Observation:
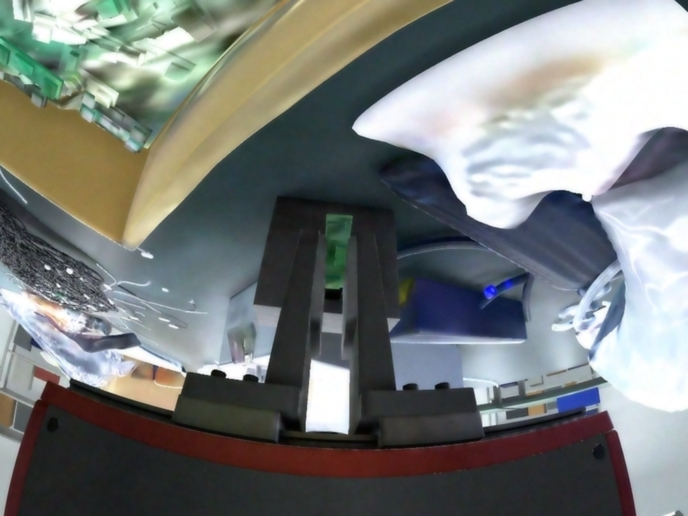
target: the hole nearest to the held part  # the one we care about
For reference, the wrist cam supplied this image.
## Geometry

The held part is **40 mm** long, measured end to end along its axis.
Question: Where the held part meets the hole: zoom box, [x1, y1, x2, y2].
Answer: [260, 210, 370, 320]
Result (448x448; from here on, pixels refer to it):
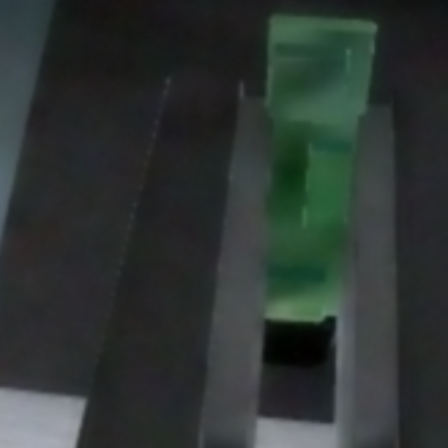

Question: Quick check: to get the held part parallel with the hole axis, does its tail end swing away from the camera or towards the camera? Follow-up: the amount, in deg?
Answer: towards, 8°

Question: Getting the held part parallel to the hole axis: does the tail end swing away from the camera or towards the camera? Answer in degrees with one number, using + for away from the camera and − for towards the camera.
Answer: -8

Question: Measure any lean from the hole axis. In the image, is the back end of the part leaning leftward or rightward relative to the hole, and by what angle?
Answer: Leftward, 6°

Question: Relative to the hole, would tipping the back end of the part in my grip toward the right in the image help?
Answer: Yes

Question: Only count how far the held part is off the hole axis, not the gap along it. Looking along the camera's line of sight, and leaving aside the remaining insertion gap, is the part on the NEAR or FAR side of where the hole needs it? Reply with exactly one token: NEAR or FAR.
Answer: NEAR

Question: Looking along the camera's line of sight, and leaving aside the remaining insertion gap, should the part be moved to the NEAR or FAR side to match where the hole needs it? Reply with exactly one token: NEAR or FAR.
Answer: FAR

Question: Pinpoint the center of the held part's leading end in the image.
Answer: [300, 316]

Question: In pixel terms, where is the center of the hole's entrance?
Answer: [290, 345]

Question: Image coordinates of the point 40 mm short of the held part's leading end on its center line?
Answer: [322, 29]

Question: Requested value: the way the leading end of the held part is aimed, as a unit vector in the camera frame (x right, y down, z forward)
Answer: [-0.07, 0.66, 0.75]

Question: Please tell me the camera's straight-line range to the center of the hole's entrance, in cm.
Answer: 14.6 cm

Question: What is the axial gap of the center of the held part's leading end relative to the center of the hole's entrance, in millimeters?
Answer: 14.3 mm

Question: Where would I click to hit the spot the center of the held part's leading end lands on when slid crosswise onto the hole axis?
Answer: [303, 288]

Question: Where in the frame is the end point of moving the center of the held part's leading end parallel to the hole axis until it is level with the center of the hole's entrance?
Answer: [287, 371]
